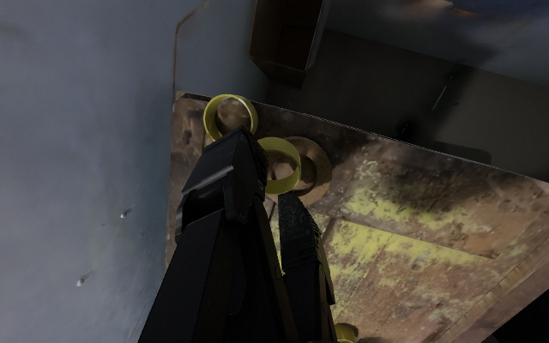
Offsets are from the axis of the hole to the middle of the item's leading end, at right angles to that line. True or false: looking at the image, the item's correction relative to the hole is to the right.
True

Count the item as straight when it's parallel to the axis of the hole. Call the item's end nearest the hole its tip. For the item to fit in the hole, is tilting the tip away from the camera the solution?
Yes

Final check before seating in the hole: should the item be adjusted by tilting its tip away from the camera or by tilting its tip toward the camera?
It should be adjusted by tilting its tip 18.6° away from the camera.

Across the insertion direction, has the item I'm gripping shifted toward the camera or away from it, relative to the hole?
It has shifted toward the camera.

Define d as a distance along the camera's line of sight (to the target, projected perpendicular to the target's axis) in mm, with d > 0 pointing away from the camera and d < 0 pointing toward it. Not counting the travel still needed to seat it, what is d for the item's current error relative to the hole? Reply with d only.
-22
